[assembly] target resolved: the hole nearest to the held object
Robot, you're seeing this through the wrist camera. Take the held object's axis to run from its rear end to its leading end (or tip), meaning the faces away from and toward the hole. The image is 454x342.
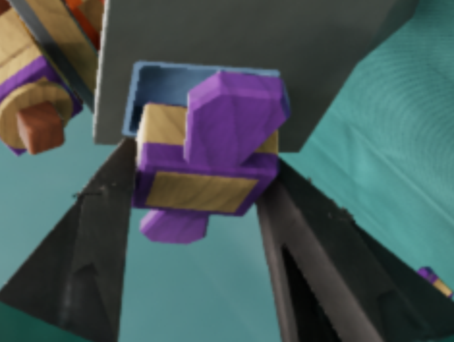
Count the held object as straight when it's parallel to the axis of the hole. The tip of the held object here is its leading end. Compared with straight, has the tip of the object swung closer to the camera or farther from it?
closer

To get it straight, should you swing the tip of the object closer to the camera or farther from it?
farther

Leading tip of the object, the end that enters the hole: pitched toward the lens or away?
Toward the lens

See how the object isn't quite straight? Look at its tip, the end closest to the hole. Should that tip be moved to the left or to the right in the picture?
Left

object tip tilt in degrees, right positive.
3.7

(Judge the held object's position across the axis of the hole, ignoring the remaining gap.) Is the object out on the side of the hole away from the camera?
No

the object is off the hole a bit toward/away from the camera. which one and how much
toward, 6 mm

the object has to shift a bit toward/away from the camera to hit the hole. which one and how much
away, 6 mm
